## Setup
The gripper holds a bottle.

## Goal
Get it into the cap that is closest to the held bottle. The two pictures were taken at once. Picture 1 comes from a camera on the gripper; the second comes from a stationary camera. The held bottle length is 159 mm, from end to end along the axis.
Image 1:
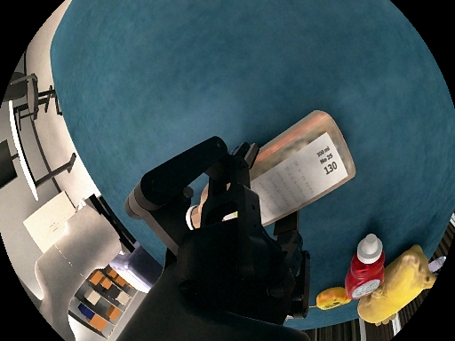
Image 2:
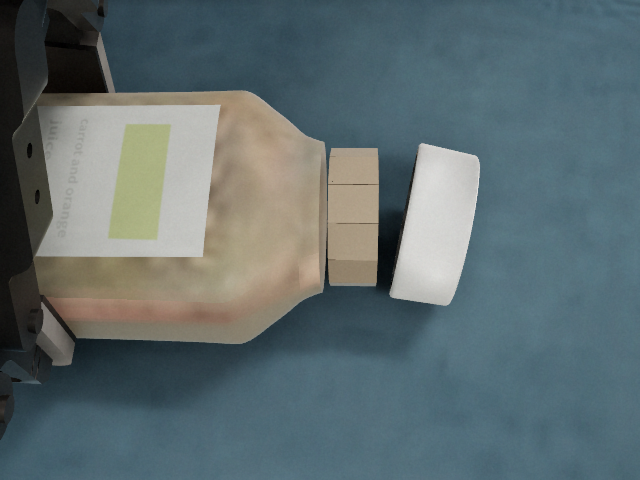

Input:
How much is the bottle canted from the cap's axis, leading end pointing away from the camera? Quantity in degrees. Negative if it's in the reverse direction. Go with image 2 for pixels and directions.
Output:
3
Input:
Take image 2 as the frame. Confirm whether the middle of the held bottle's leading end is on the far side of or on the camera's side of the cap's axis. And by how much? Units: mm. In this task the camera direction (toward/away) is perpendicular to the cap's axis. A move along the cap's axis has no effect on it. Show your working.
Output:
Image 2: leading end at [376, 217], cap at [403, 220]
Image 1: leading end at [203, 221], cap at [201, 221]
Let g be the gap along the axis, d the offset away from image 2's camera, and s the offset downward in image 2
s ≈ 0.7 mm
In image 2 it looks 7.0 mm out along the axis: 1.0 g + 0.02 d = 7.0
In image 1 it looks 1.8 mm out along the axis: 0.79 g + 0.61 d - 0.08 s = 1.8
Solving: g = 7.1 mm, d = -6.2 mm
Answer: camera's side, 6.2 mm
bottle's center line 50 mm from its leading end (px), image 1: [238, 202]
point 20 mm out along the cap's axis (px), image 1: [215, 218]
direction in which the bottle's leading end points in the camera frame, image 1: [-0.75, 0.51, 0.41]
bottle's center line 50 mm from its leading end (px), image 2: [185, 216]
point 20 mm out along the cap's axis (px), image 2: [330, 206]
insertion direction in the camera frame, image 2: [0.98, 0.19, -0.09]
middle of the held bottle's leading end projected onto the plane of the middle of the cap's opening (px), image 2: [403, 223]
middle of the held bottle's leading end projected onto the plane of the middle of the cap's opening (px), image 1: [198, 222]
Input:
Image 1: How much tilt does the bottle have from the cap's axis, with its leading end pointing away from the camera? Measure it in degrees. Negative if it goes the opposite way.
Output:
4
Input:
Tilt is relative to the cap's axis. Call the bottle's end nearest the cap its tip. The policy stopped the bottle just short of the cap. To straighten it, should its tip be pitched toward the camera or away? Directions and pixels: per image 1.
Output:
Its tip should be pitched toward the camera.
